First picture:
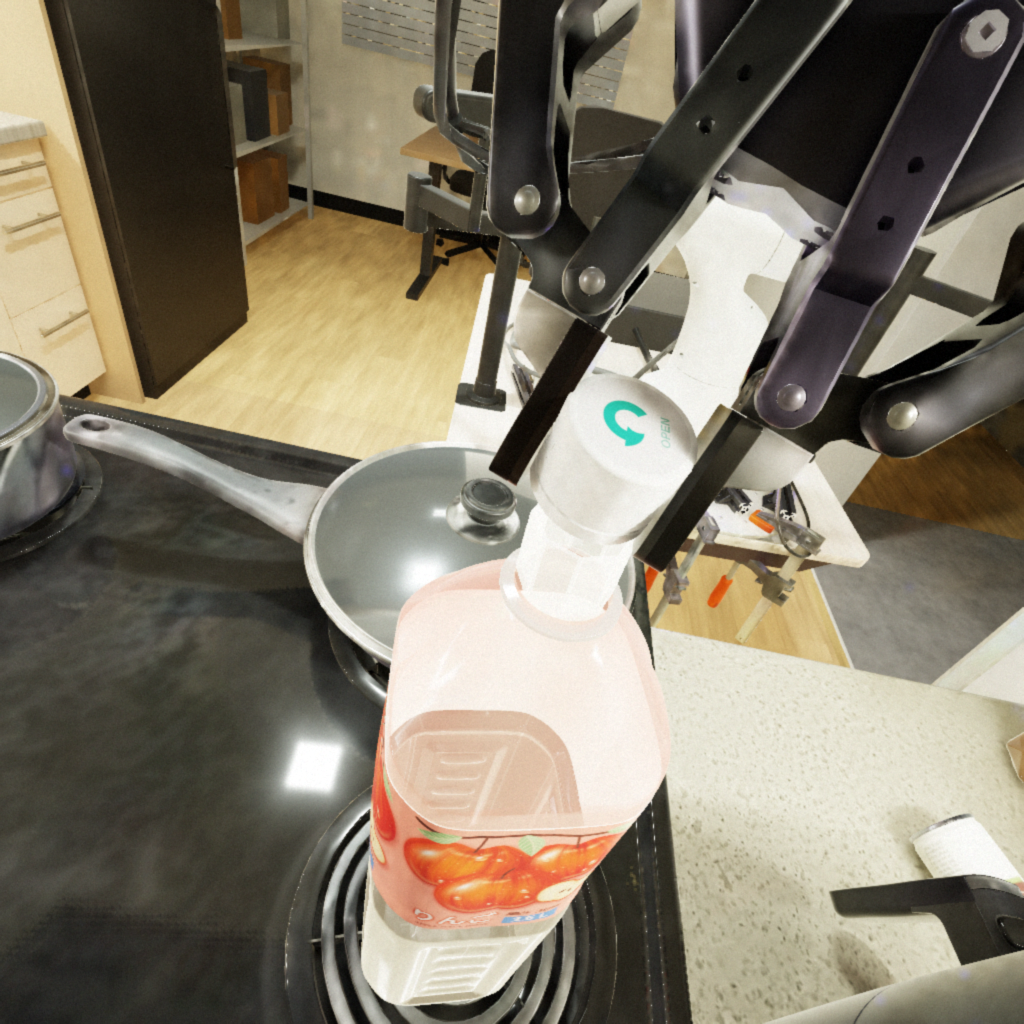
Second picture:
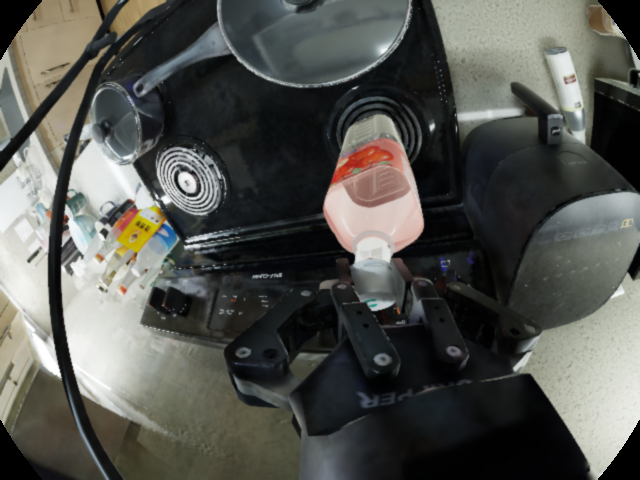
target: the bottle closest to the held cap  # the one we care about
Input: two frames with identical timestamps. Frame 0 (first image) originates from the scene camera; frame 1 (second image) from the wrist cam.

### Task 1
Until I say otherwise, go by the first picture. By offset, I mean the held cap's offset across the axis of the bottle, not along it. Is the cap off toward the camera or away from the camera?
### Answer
away from the camera
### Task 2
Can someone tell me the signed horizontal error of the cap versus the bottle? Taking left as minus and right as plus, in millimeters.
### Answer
-1.2 mm
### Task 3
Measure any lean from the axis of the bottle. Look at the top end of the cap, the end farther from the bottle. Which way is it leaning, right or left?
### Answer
Right
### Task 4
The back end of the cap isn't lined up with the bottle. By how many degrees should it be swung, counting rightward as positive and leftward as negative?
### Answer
-10°
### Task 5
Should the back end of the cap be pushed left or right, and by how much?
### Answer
Left, 10°
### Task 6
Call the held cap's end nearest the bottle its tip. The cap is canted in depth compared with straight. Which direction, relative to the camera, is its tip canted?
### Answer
Away from the camera
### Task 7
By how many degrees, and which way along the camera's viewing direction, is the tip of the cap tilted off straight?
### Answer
12° away from the camera
